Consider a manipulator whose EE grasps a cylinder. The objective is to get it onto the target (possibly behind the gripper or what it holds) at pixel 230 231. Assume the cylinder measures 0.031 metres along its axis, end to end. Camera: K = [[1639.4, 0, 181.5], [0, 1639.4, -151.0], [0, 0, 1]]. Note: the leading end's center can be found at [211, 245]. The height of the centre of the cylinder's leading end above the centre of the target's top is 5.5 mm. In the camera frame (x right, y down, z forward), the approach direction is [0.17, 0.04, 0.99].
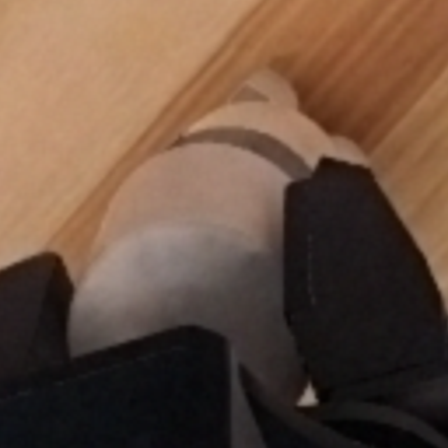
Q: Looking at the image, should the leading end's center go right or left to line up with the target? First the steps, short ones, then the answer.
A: Leading end at [211, 245], target at [230, 231]
Gap along the axis ≈ 5.5 mm
Pushed straight on, it lands at [217, 237]
Its miss has a component of 13.2 px left
Scale that way ≈ 7.31 px/mm
Offset = 13.2 / 7.31 = 1.8 mm
Answer: Right
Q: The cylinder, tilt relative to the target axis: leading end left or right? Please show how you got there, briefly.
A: Leading end at [211, 245]
20 mm back along its center line: [198, 305]
If it were straight, that would be at [186, 278]
The difference has a component of 11.4 px right
At about 8.21 px/mm, that's 11.4 / 8.21 = 1.4 mm
Its rear end leans asin(1.4 / 20) = 4° that way, so its leading end points left
Answer: Left
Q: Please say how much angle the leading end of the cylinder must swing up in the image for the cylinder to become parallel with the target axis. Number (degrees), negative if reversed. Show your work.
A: Leading end at [211, 245]
20 mm back along its center line: [198, 305]
If it were straight, that would be at [186, 278]
The difference has a component of 27.4 px down in the image
At about 8.4 px/mm, that's 27.4 / 8.4 = 3.3 mm
Its rear end leans asin(3.3 / 20) = 9° that way, so its leading end points up in the image
Answer: -9
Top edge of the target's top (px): [230, 124]
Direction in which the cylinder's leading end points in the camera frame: [0.09, -0.12, 0.99]
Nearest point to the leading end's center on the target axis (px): [224, 238]
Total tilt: 10 deg
